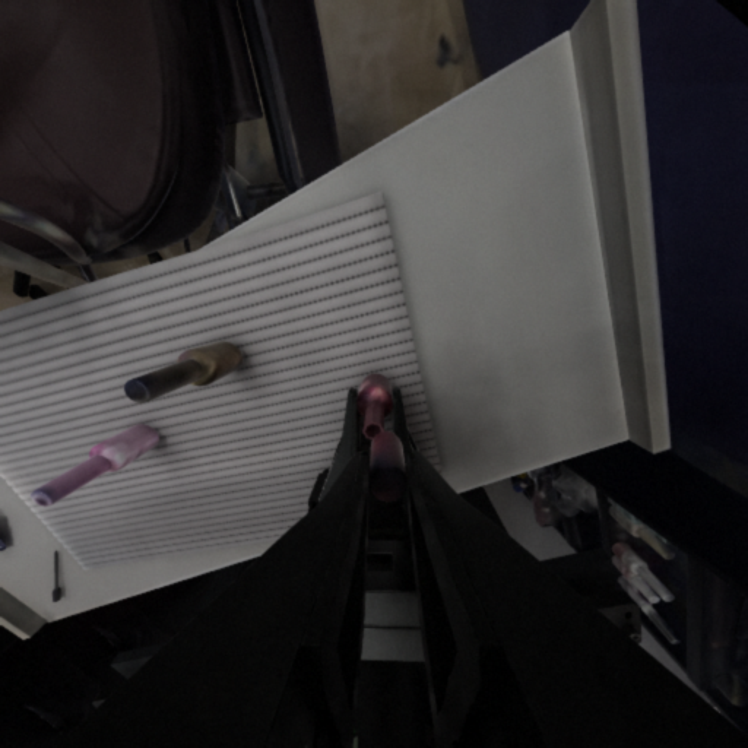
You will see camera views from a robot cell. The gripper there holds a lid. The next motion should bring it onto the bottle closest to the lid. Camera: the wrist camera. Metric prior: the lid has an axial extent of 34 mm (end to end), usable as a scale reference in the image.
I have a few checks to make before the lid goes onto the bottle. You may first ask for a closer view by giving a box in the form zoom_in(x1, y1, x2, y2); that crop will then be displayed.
zoom_in(320, 350, 470, 500)
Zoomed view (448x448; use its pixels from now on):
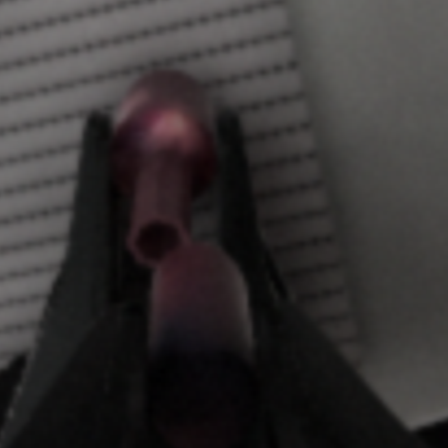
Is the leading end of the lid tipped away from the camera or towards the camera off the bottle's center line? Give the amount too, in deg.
11.2 degrees away
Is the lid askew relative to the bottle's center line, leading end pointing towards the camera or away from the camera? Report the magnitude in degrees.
11.2 degrees away
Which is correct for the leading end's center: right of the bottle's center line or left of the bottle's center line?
right
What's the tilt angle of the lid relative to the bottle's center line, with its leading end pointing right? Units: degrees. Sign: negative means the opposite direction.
0.1
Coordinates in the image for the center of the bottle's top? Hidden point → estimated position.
(159, 242)
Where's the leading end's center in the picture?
(197, 286)
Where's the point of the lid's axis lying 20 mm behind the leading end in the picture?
(200, 347)
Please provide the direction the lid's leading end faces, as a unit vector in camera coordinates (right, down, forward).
[0.03, -0.12, 0.99]
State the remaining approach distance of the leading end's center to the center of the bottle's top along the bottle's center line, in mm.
15 mm
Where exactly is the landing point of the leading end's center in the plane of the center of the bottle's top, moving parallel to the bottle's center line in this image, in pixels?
(196, 238)
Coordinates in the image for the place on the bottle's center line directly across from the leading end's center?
(156, 291)
